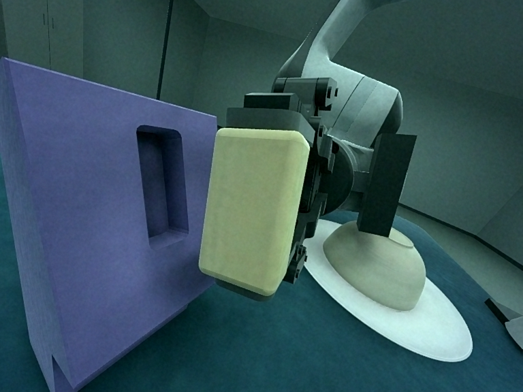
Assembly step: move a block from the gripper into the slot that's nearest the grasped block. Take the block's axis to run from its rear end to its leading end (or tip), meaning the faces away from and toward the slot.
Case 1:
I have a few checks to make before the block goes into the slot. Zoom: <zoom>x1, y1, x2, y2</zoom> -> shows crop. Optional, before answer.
<zoom>70, 80, 320, 330</zoom>
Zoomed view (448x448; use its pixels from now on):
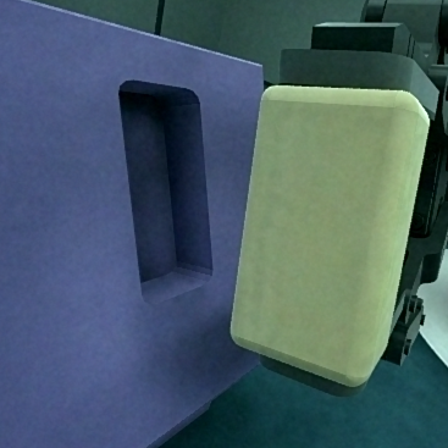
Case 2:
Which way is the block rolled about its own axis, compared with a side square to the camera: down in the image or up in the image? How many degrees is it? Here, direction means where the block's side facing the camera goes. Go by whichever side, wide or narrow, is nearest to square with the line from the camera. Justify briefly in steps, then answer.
Across its leading end, its midline runs from (250, 326) to (282, 94)
Square to the camera, that would run from (234, 333) to (295, 103)
So it's rolled about 12° down in the image
Answer: 12° down
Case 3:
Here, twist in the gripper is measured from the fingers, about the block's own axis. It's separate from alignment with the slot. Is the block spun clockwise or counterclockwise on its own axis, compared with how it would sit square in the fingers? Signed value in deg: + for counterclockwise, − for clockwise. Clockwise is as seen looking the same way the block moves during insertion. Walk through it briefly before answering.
Across its leading end, its midline runs from (250, 326) to (282, 94)
Square in the fingers, that would run from (257, 321) to (275, 91)
So it's rolled about 6° clockwise
Answer: -6
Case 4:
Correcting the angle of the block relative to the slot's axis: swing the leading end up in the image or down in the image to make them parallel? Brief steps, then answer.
Leading end at (265, 215)
20 mm back along its center line: (372, 241)
If it were straight, that would be at (366, 227)
The difference has a component of 14.5 px down in the image
At about 6.57 px/mm, that's 14.5 / 6.57 = 2.2 mm
Its rear end leans asin(2.2 / 20) = 6° that way, so its leading end points up in the image
Answer: down
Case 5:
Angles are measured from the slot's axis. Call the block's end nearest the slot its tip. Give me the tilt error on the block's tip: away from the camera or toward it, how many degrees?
Toward the camera, 10°
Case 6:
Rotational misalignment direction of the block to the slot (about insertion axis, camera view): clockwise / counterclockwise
clockwise
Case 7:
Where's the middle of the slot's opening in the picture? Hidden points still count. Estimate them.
(172, 194)
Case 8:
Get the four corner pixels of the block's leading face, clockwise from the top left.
(256, 82), (303, 104), (272, 313), (222, 343)
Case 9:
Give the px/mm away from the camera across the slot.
4.3
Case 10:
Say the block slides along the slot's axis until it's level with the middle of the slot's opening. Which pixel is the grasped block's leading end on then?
(173, 204)
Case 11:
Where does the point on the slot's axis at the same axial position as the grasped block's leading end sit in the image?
(264, 203)
